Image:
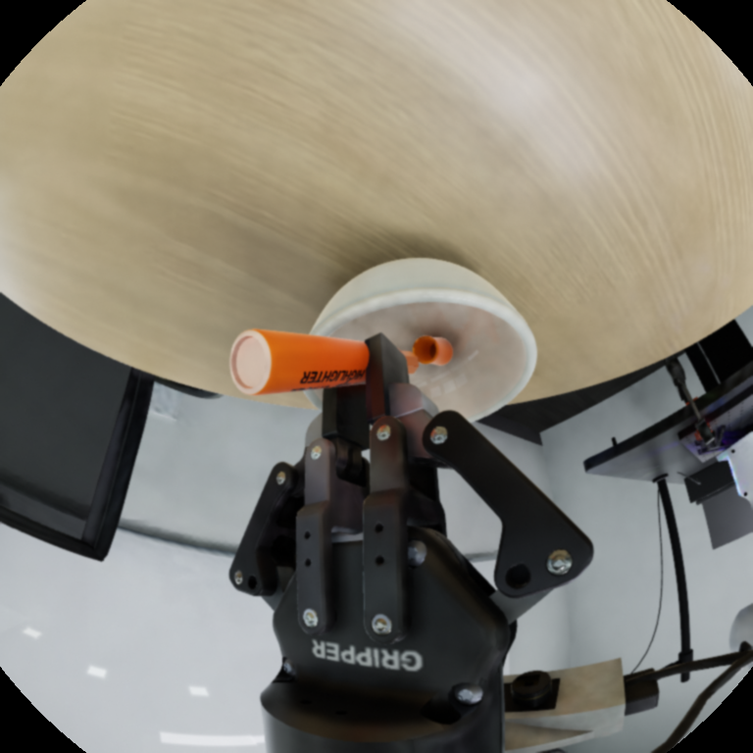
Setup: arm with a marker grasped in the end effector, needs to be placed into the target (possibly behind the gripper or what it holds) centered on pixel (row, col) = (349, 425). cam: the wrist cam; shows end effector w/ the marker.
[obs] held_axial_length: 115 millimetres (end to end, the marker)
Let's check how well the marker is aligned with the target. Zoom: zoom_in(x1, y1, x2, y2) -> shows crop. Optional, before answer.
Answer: zoom_in(380, 300, 480, 400)
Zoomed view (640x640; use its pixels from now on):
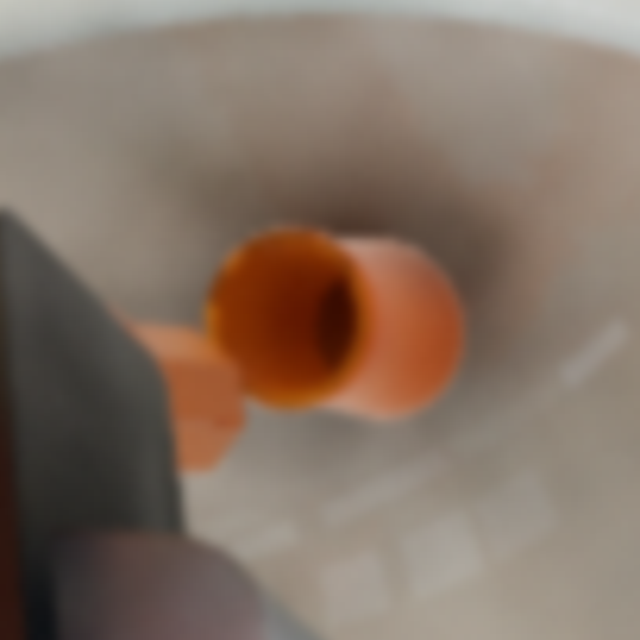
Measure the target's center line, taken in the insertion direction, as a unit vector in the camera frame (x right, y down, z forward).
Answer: [0.51, -0.03, 0.86]
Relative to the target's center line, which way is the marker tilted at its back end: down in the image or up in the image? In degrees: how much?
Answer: Can't tell exactly from this view: probably between 10.0° up and 20.0° down. A closer look or another angle would help.
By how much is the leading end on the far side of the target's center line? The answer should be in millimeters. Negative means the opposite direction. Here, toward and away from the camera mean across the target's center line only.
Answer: 2
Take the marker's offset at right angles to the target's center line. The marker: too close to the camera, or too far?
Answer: Too far
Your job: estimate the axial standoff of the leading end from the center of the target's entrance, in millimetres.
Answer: 20
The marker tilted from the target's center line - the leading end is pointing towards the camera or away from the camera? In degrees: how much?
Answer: Can't tell exactly from this view: somewhere between 10.0° towards and 20.0° away. A closer look or another angle would help.
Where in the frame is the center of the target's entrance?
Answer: x=286, y=318
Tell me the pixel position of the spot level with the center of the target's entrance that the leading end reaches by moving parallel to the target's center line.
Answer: x=263, y=404
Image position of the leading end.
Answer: x=176, y=403
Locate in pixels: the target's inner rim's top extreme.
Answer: x=289, y=241
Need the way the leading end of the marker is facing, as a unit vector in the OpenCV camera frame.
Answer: [0.45, -0.03, 0.89]
